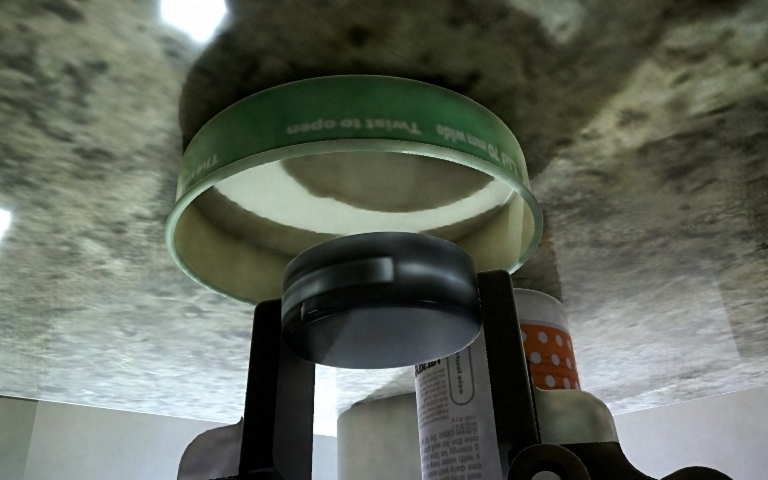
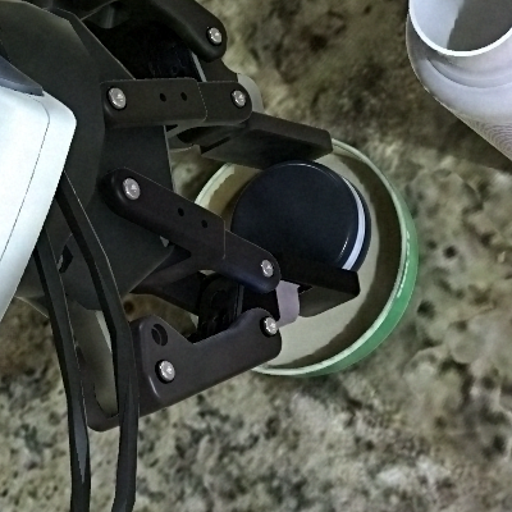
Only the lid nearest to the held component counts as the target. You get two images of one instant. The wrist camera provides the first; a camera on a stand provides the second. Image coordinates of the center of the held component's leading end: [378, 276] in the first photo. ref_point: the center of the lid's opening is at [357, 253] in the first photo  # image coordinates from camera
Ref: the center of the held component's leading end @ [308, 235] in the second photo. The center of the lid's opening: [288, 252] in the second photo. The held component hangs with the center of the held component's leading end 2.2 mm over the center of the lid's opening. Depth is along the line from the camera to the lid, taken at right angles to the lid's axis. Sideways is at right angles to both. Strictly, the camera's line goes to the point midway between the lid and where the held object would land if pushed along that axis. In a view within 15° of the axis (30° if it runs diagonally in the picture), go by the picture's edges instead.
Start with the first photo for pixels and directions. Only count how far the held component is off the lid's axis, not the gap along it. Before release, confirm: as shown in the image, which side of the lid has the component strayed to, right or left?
Right
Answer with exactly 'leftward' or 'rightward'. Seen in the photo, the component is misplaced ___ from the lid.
rightward
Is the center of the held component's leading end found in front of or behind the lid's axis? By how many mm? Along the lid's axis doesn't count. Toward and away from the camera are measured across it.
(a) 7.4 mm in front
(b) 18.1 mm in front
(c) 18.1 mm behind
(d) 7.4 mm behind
d
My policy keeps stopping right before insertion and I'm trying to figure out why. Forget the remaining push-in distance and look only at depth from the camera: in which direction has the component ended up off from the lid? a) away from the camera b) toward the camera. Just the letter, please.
a
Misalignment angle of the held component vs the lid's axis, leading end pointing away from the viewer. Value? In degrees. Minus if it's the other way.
1
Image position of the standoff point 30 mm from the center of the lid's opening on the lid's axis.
[362, 403]
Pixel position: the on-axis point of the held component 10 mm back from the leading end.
[381, 321]
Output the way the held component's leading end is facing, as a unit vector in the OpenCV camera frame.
[-0.06, -0.88, 0.47]
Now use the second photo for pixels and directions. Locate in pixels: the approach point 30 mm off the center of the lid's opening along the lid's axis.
[248, 231]
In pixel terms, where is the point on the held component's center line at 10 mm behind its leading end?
[295, 227]
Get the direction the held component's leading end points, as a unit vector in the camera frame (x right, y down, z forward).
[0.51, 0.23, 0.83]
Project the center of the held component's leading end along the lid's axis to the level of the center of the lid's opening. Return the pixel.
[311, 236]
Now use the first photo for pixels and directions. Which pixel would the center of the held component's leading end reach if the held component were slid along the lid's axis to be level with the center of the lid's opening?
[378, 267]
